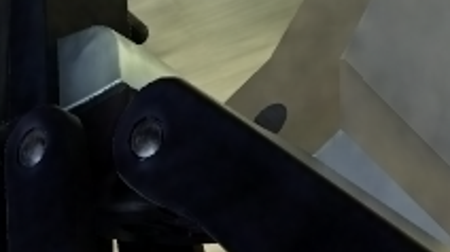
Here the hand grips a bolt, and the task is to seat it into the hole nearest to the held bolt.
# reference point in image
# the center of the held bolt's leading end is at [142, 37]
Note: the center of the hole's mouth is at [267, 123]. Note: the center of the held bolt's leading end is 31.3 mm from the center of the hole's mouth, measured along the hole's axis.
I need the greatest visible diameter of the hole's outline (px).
48
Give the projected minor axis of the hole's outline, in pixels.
27
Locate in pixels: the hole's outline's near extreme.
[278, 132]
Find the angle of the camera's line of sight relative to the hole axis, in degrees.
58
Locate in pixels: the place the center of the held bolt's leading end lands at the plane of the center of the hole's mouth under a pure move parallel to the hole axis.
[253, 142]
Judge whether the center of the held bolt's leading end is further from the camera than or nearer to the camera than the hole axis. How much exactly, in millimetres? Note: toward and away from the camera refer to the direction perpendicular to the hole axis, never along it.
0.9 mm nearer
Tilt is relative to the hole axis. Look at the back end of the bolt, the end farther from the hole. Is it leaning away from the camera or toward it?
Toward it
